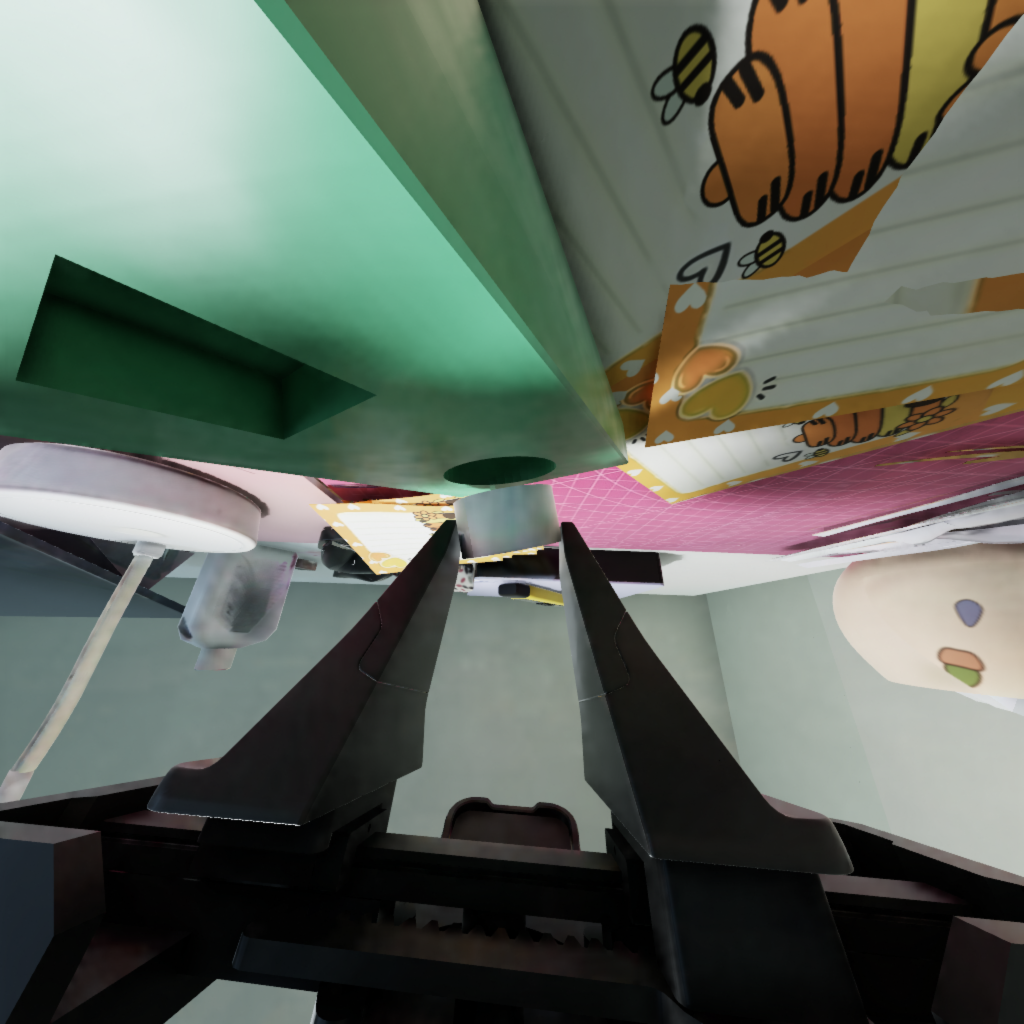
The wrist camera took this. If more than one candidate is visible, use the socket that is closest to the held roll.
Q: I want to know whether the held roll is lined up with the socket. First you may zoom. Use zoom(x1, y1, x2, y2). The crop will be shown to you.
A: zoom(420, 400, 630, 610)
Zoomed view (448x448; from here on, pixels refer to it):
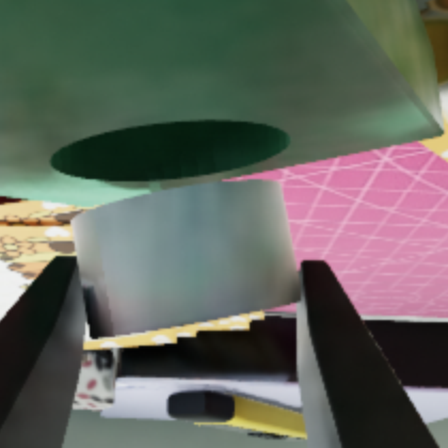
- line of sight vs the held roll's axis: 82 degrees
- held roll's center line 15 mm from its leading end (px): (193, 295)
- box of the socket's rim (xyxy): [50, 120, 290, 181]
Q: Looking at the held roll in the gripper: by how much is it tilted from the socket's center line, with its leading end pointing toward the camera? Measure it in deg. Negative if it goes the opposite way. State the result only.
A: 1
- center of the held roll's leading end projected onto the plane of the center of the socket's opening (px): (173, 171)
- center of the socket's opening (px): (171, 156)
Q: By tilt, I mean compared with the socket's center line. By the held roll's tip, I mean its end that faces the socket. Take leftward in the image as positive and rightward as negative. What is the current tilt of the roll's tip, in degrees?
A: 4°
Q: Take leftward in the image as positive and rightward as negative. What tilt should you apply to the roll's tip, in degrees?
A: -4°
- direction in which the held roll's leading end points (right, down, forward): [-0.18, -0.98, 0.08]
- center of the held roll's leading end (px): (177, 205)
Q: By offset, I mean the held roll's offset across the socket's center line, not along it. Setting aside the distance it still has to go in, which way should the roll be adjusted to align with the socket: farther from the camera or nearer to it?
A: Nearer
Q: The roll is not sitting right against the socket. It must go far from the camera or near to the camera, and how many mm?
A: Near to the camera, by 11 mm.
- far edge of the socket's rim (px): (173, 179)
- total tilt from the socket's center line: 4 degrees
